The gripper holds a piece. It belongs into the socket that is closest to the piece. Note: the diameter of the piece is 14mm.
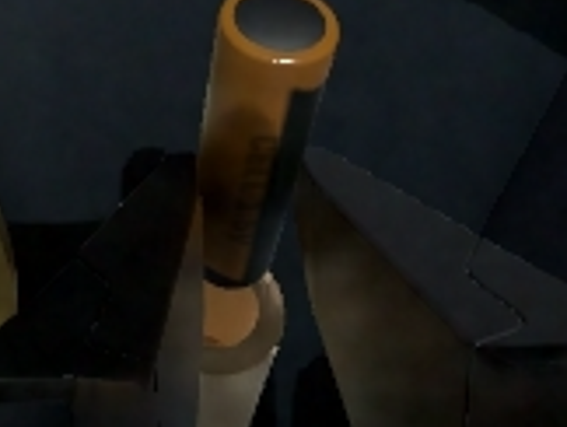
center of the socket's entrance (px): [216, 305]
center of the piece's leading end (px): [227, 253]
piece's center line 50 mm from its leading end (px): [279, 21]
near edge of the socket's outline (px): [208, 346]
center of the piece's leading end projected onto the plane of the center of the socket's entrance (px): [214, 314]

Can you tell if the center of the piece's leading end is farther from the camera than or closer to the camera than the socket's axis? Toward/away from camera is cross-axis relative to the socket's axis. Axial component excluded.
closer

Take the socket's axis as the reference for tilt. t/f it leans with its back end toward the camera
false

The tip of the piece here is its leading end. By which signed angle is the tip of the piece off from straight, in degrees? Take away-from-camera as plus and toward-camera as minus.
-2°

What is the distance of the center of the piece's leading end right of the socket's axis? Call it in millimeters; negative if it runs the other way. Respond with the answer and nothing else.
0.0
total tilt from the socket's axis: 2 degrees
